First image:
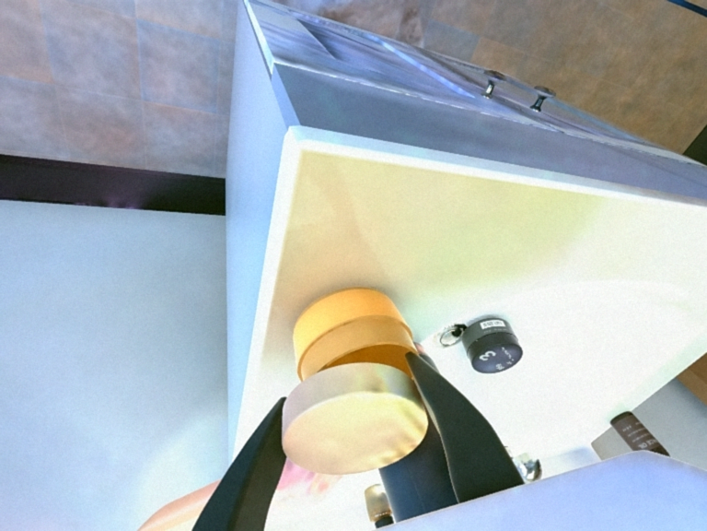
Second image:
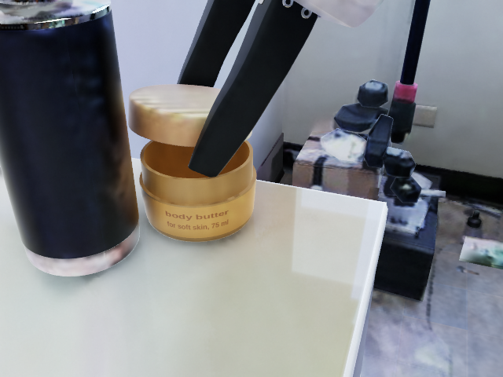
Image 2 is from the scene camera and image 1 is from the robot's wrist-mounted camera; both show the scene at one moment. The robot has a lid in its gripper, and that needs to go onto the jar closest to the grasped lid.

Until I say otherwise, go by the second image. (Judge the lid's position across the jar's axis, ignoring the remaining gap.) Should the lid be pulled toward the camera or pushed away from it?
pulled

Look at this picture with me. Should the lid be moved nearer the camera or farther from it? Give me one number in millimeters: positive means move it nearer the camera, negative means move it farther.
+11.4 mm

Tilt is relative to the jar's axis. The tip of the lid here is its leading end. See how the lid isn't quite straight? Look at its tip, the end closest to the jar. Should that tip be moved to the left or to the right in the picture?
Right

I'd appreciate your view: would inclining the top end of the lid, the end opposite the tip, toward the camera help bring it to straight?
Yes

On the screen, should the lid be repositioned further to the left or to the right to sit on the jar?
It should be repositioned further to the right.

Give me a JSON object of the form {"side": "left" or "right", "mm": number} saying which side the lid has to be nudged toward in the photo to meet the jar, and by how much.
{"side": "right", "mm": 2.6}
